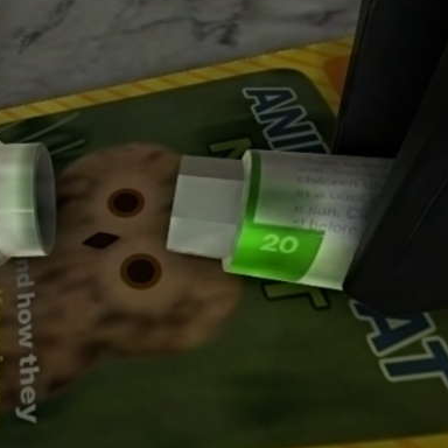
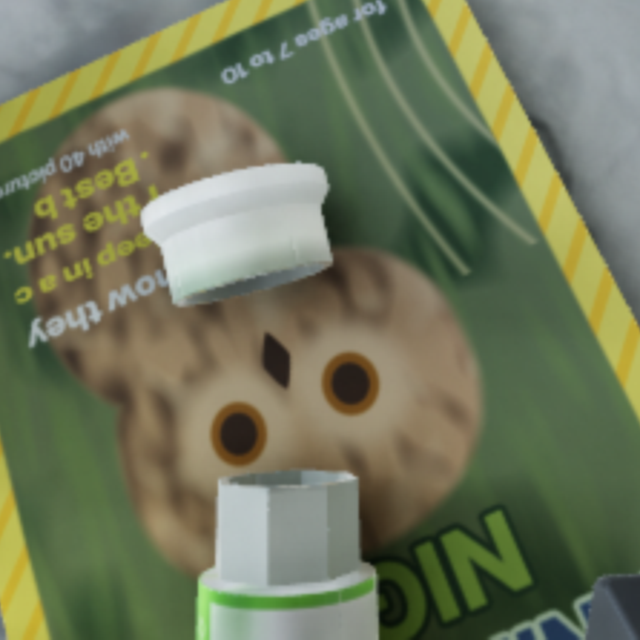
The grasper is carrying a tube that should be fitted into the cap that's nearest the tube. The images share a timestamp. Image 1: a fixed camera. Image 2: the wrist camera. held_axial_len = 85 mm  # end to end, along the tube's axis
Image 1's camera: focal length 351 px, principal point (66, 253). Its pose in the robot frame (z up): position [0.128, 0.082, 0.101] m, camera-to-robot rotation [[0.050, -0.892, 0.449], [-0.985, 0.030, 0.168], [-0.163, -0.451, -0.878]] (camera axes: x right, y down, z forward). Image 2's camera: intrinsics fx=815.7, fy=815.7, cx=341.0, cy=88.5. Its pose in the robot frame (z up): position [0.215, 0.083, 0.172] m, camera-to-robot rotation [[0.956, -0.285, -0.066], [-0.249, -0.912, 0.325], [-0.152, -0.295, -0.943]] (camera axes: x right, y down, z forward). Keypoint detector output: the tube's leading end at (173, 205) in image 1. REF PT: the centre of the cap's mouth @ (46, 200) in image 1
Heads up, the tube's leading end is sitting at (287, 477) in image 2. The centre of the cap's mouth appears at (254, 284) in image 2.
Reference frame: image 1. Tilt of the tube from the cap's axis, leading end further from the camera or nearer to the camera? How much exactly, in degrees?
10 deg further
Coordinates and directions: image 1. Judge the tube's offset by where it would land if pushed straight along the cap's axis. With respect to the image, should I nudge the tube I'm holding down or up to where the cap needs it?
up
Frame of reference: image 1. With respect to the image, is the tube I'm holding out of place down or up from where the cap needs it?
down
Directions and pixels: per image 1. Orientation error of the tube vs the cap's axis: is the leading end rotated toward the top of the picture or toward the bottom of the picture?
Up
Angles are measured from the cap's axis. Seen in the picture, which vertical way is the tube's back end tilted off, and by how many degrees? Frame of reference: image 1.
Down, 9°
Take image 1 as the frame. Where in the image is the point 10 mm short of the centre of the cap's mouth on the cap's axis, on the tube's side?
(85, 198)
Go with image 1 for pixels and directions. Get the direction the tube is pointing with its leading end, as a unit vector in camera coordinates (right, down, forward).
[-0.94, -0.16, 0.29]
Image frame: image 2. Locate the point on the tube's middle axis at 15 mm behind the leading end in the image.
(287, 580)
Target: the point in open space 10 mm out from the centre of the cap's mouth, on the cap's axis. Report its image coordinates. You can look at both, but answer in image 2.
(267, 341)
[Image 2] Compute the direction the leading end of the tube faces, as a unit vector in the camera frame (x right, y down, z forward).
[-0.03, -0.94, 0.33]
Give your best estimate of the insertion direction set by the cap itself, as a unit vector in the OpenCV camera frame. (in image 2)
[-0.25, -0.92, 0.30]
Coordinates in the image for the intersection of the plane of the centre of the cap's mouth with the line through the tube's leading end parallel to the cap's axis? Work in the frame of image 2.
(245, 287)
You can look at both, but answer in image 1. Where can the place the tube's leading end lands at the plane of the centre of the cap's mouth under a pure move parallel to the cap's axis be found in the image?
(47, 209)
